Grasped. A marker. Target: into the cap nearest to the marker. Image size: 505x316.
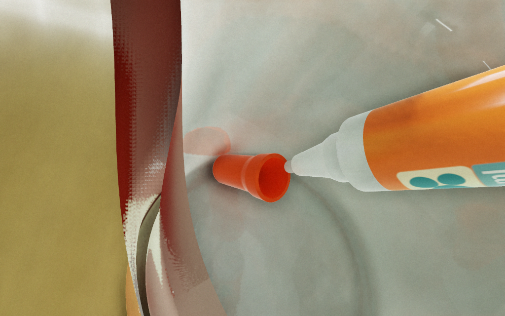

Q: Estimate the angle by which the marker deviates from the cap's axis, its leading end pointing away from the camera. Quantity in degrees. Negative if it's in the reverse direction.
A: 9
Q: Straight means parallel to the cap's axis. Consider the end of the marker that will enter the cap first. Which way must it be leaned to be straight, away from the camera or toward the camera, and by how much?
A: Toward the camera, 9°
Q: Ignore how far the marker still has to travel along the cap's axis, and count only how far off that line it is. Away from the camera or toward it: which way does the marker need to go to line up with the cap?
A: toward
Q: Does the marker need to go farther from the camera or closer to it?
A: Closer to the camera, by 2.4 mm.
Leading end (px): (287, 167)
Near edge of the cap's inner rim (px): (258, 175)
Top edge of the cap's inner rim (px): (277, 157)
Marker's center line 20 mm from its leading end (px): (342, 156)
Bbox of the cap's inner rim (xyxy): [258, 157, 288, 198]
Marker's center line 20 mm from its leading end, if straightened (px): (349, 175)
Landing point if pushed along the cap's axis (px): (281, 166)
